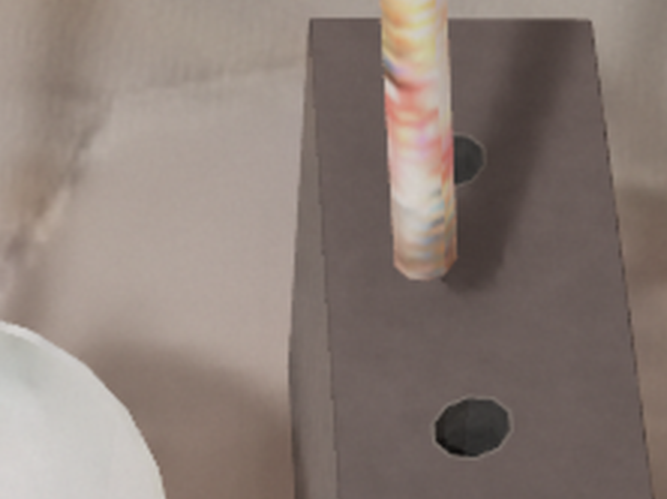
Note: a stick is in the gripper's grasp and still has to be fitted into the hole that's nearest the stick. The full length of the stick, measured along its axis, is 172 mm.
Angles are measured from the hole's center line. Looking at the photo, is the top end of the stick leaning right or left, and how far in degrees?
Left, 5°
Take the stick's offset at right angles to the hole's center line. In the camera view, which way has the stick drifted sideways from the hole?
To the left
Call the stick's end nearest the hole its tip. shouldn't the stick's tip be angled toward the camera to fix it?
yes
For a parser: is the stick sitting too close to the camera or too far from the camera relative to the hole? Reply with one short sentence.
It is too far from the camera.
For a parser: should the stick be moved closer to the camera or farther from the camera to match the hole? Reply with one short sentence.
It should be moved closer to the camera.
